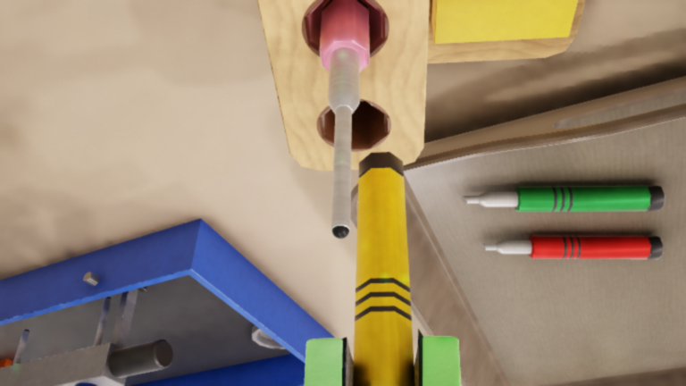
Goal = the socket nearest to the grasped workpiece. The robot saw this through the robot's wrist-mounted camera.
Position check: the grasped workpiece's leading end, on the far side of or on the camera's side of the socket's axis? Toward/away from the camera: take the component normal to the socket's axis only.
Camera's side
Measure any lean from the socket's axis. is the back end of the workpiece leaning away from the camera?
no
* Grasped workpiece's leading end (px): [381, 166]
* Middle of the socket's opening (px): [353, 126]
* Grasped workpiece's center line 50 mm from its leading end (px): [383, 303]
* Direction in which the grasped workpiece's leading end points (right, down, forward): [0.04, -0.69, 0.73]
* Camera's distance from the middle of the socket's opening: 20.0 cm
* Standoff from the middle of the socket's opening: 21.2 mm
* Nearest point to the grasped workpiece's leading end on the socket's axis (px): [353, 175]
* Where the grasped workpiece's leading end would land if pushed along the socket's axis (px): [379, 117]
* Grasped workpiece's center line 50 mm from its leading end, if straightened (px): [385, 318]
